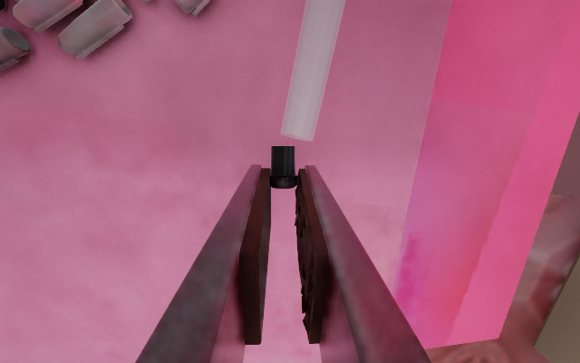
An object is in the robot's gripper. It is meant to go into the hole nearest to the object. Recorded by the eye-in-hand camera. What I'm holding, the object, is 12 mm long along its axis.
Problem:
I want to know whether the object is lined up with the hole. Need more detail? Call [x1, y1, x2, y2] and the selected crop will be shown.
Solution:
[240, 130, 340, 230]
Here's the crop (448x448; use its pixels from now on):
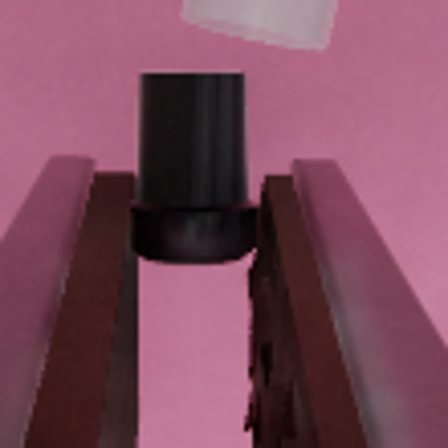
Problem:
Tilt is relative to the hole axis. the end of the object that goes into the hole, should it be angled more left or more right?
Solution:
right
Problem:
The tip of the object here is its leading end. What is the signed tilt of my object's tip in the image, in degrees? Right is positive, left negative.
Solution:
-12°
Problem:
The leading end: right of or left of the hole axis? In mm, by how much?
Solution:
left, 3 mm
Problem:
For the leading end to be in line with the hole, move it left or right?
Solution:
right
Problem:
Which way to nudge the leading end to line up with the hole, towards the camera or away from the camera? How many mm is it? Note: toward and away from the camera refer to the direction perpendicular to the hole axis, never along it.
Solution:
Can't tell exactly from this view: somewhere between 1 mm towards and 10 mm away. I'd look again from closer, or from another side.
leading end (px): (192, 72)
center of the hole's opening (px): (253, 32)
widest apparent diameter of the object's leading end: 110 px
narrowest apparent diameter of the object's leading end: 2 px
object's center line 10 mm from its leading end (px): (193, 226)
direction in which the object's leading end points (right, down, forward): [0.00, -0.99, -0.15]
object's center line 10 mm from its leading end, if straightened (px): (163, 219)
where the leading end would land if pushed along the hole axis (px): (202, 22)
